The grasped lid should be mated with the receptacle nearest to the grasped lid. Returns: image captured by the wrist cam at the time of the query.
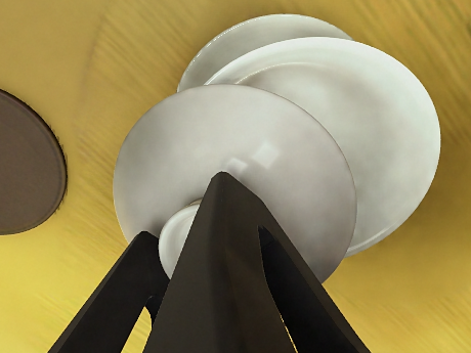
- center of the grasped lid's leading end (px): (224, 201)
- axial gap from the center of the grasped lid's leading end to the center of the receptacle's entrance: 11 mm
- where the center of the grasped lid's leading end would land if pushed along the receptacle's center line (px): (222, 180)
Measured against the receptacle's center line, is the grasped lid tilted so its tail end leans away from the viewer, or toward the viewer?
toward
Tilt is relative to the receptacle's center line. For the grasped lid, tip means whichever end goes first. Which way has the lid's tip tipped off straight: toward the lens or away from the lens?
Away from the lens, by 13°.
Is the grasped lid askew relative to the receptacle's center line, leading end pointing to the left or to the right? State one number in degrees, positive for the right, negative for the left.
7
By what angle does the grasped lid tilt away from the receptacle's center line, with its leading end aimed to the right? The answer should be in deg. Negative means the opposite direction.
7
